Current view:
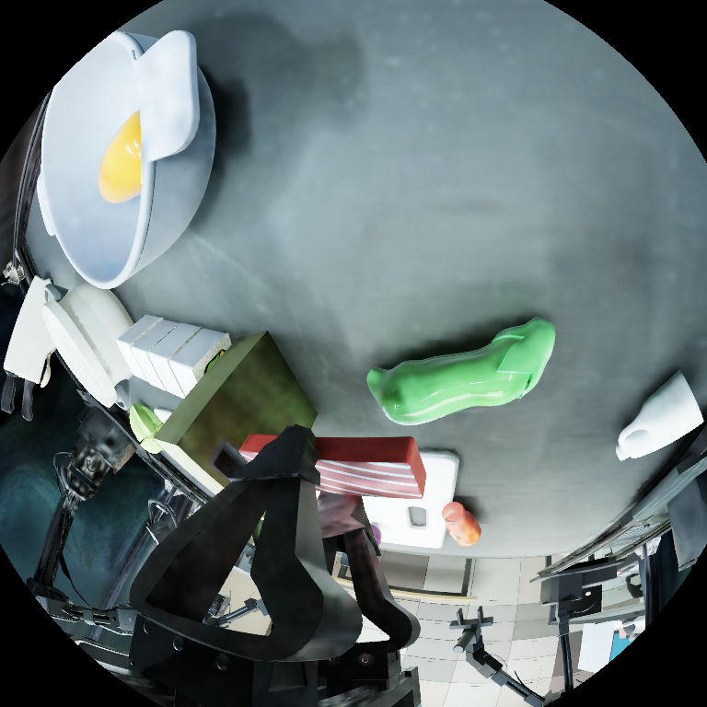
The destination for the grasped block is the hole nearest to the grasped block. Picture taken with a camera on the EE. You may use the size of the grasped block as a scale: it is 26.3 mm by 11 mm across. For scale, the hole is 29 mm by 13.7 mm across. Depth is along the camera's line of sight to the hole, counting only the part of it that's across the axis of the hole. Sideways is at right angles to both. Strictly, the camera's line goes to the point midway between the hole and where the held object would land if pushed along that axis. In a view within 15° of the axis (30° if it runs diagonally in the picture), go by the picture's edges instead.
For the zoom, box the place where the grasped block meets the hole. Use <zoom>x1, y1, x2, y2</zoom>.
<zoom>130, 270, 450, 590</zoom>
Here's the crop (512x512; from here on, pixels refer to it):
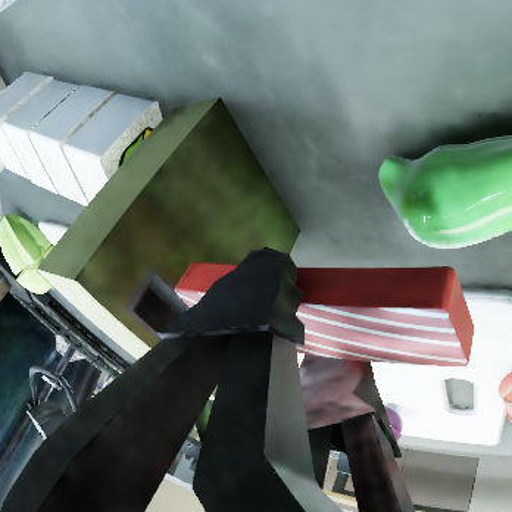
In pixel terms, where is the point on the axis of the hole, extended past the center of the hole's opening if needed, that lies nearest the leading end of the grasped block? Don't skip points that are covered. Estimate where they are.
[191, 324]
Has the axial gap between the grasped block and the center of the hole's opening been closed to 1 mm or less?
no
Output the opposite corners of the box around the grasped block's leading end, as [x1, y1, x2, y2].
[171, 260, 236, 340]
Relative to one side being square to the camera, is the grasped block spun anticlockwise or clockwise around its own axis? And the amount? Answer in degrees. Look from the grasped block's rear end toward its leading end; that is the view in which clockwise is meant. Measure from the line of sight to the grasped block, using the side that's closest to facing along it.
30.9 deg clockwise
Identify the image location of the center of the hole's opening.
[173, 319]
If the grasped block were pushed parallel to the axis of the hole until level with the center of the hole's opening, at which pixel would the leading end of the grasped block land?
[187, 298]
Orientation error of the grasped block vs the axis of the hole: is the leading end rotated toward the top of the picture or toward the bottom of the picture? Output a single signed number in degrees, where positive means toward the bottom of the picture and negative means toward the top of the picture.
0.7
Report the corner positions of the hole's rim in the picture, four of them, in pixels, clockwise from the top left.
[155, 273], [208, 326], [191, 361], [132, 310]
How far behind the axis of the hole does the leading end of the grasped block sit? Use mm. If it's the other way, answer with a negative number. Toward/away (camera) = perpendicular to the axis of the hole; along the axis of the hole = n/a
4.5
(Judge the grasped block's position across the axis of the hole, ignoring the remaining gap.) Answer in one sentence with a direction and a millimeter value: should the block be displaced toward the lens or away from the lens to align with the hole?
It should be displaced 4.5 mm toward the lens.
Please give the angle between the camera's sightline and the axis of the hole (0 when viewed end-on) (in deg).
41.4
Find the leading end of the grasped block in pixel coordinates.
[206, 302]
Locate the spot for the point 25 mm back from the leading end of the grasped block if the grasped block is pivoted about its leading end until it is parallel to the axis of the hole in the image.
[271, 311]
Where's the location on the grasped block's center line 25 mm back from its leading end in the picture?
[270, 310]
